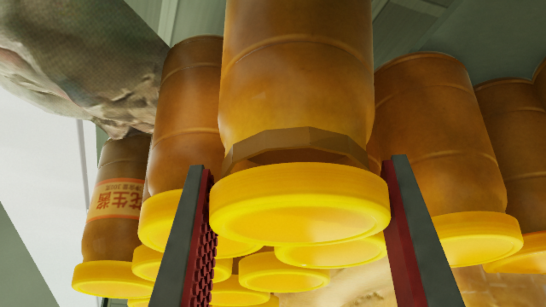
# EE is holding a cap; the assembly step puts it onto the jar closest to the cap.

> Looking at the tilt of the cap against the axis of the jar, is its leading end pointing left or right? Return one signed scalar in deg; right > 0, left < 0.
0.0
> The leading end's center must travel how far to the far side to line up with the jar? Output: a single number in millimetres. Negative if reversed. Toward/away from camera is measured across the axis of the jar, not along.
4.1
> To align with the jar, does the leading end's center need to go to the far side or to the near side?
far side
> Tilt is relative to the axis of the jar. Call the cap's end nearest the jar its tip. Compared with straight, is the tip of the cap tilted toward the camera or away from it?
The tip is tilted 5.8° toward the camera.
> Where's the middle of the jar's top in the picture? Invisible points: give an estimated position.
x=295, y=184
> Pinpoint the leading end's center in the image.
x=297, y=197
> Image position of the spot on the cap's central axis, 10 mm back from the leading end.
x=299, y=226
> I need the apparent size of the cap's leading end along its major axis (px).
178 px
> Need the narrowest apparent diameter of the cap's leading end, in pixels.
58 px
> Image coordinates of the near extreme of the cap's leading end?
x=296, y=162
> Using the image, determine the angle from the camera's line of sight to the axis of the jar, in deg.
63.8 degrees
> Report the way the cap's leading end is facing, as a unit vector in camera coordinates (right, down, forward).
[-0.01, -0.91, 0.42]
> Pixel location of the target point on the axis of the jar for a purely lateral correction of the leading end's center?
x=296, y=201
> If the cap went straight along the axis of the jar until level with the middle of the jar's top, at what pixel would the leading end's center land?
x=297, y=178
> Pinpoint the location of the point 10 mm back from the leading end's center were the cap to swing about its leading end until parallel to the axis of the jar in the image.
x=299, y=225
